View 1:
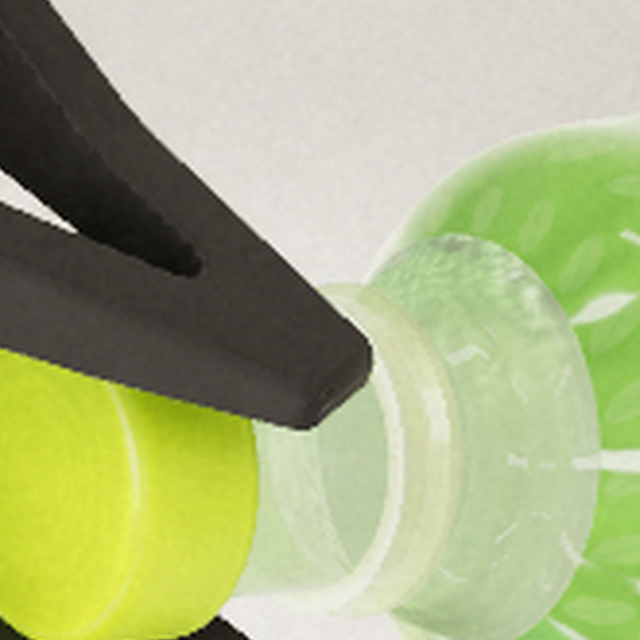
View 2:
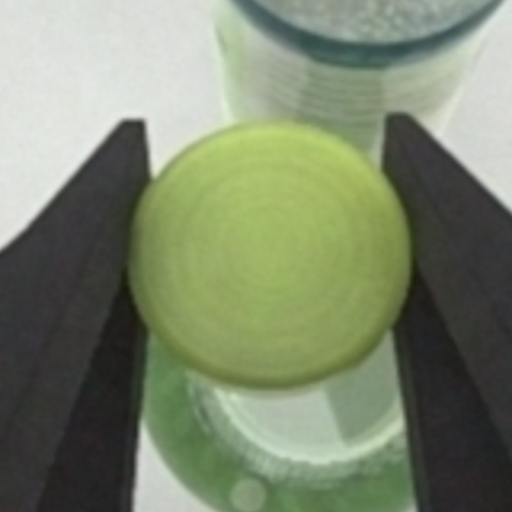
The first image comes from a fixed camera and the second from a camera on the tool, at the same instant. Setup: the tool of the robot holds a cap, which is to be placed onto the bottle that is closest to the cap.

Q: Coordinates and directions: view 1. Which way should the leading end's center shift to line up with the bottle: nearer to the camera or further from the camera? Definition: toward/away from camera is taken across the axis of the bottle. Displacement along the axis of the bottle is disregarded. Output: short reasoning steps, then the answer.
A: Leading end at (148, 463), bottle at (211, 459)
Gap along the axis ≈ 14.7 mm
Pushed straight on, it lands at (284, 452)
Its miss has a component of 74.0 px nearer to the camera
Scale that way ≈ 6.67 px/mm
Offset = 74.0 / 6.67 = 11.1 mm
So: further

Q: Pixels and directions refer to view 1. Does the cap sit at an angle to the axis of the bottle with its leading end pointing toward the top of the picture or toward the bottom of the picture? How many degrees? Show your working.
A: Leading end at (148, 463)
10 mm back along its center line: (53, 474)
If it were straight, that would be at (51, 471)
The difference has a component of 2.7 px toward the bottom of the picture
At about 11.92 px/mm, that's 2.7 / 11.92 = 0.2 mm
Its back end leans asin(0.2 / 10) = 1° that way, so its leading end points toward the top of the picture
So: up, 1°

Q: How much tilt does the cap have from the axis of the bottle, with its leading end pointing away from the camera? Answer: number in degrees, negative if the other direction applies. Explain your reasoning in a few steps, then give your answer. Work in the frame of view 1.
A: If it were straight, the cap would be seen about 55° from end-on
It's seen about 53° from end-on
Its back end leans 55 - 53 = 2° nearer to the camera, so its leading end points further from the camera
So: 2
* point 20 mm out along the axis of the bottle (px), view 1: (27, 474)
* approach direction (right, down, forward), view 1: [0.83, -0.07, 0.55]
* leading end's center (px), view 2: (269, 270)
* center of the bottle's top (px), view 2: (322, 353)
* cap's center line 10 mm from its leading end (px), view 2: (269, 252)
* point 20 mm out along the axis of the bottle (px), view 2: (331, 342)
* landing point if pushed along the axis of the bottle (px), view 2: (270, 286)
